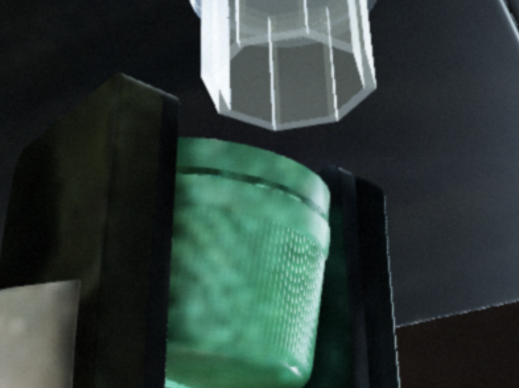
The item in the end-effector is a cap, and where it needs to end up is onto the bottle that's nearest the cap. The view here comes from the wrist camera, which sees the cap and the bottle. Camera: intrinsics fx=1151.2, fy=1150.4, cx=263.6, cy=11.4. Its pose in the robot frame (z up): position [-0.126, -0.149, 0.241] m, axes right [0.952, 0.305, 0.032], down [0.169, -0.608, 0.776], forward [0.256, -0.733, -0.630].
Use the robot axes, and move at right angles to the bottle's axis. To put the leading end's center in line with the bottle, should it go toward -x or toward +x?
+x
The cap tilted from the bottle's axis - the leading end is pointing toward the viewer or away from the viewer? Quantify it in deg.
toward, 10°
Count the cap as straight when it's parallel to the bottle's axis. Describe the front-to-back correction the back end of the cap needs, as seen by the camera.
Leaning toward the camera
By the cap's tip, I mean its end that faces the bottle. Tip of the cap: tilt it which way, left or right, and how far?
9° to the left
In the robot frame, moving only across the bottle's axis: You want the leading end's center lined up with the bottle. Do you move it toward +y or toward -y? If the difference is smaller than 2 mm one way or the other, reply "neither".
+y
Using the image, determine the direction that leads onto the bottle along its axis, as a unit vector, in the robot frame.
[0.00, 0.00, -1.00]
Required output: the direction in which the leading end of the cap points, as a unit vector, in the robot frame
[0.10, 0.21, -0.97]
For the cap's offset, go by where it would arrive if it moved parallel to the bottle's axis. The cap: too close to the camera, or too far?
Too far
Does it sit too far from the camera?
Yes.
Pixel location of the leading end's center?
(220, 181)
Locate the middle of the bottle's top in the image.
(289, 82)
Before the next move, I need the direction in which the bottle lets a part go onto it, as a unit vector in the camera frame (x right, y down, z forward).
[-0.03, -0.78, 0.63]
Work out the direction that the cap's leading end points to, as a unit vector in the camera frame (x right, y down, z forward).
[0.13, -0.86, 0.48]
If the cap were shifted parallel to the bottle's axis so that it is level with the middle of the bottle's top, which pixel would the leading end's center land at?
(219, 97)
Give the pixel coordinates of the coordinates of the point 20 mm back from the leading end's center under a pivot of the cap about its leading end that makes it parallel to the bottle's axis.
(221, 352)
